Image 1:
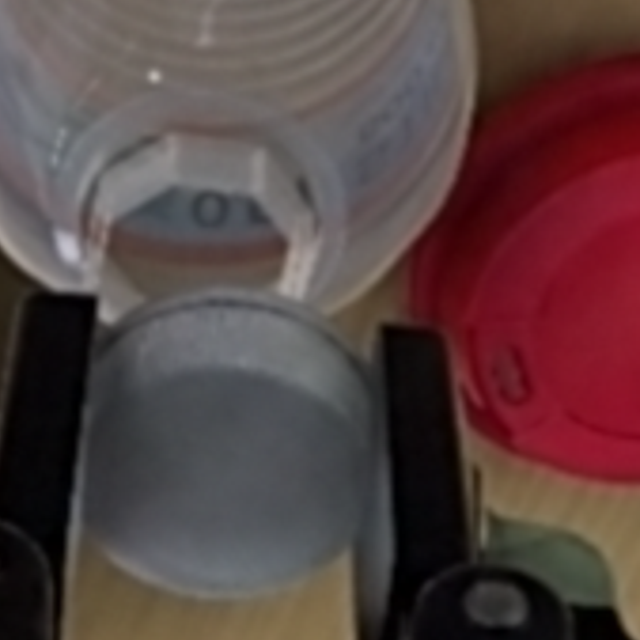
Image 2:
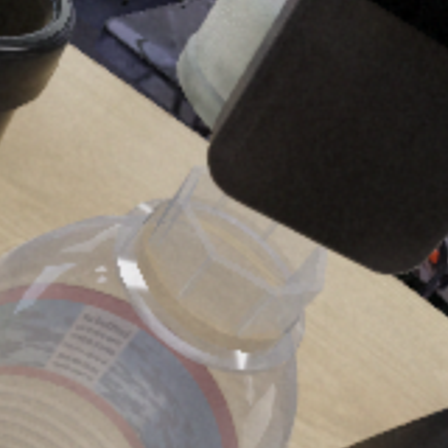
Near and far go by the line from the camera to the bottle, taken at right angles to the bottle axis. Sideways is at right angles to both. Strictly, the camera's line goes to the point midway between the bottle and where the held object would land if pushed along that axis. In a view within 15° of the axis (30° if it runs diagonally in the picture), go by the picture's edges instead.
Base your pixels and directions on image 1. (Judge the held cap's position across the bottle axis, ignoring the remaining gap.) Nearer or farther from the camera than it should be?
farther
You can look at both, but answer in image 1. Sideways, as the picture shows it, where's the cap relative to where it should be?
Too far right
